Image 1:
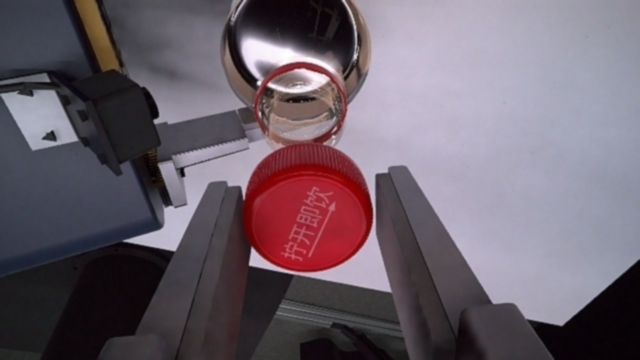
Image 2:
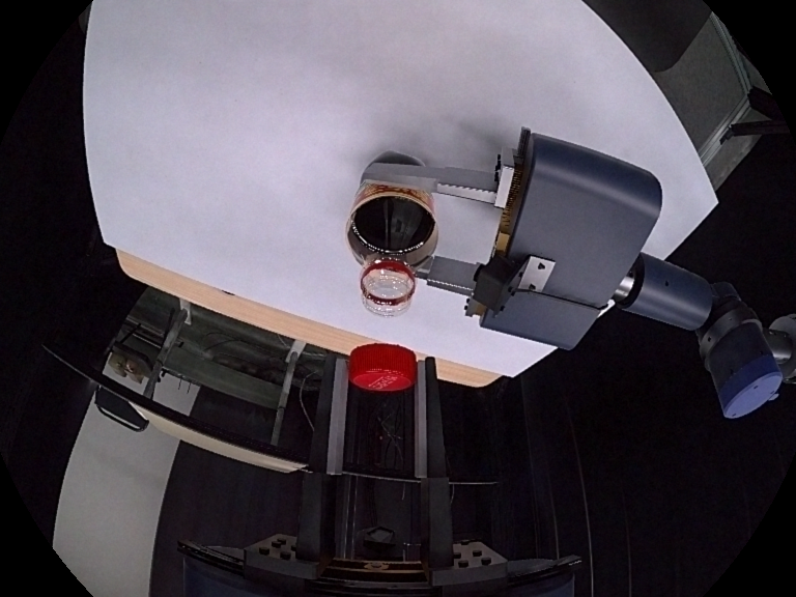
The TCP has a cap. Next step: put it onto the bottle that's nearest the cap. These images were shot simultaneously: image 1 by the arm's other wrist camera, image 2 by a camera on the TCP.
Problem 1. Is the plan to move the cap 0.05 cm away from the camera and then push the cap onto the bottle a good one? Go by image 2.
Not yet. Tilt the cap's tail end 8° towards the camera, pivoting on its leading end. Then make that move, and push it straight on.
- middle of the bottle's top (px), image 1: (302, 128)
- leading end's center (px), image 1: (307, 196)
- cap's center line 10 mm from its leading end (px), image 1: (308, 219)
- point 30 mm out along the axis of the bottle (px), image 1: (307, 189)
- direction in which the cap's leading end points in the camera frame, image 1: [-0.05, -0.48, 0.87]
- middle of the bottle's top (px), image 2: (386, 303)
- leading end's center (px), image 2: (383, 356)
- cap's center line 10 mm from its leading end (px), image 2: (382, 377)
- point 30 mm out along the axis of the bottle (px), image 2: (383, 352)
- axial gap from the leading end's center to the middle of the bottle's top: 3.23 cm
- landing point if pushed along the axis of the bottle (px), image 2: (387, 302)
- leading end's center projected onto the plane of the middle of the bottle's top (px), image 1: (302, 130)
